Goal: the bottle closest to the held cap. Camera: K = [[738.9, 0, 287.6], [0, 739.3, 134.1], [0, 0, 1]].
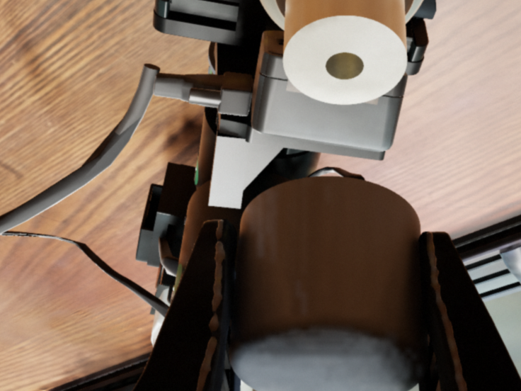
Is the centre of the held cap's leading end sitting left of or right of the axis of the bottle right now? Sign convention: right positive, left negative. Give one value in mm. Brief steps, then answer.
Leading end at [329, 231], bottle at [344, 66]
Gap along the axis ≈ 39.2 mm
Pushed straight on, it lands at [332, 74]
Its miss has a component of 12.2 px left
Scale that way ≈ 4.73 px/mm
Offset = 12.2 / 4.73 = 2.6 mm
So: -2.6
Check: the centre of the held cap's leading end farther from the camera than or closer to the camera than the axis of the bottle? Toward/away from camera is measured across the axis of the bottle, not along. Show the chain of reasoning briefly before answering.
Leading end at [329, 231], bottle at [344, 66]
Gap along the axis ≈ 39.2 mm
Pushed straight on, it lands at [332, 74]
Its miss has a component of 8.7 px farther from the camera
Scale that way ≈ 3.34 px/mm
Offset = 8.7 / 3.34 = 2.6 mm
So: farther
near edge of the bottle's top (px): [345, 18]
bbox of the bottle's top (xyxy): [283, 19, 407, 107]
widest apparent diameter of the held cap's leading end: 180 px
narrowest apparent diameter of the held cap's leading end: 101 px
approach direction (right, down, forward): [0.05, -0.77, 0.64]
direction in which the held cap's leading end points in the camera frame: [0.05, -0.75, 0.66]
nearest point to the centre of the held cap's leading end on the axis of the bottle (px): [344, 223]
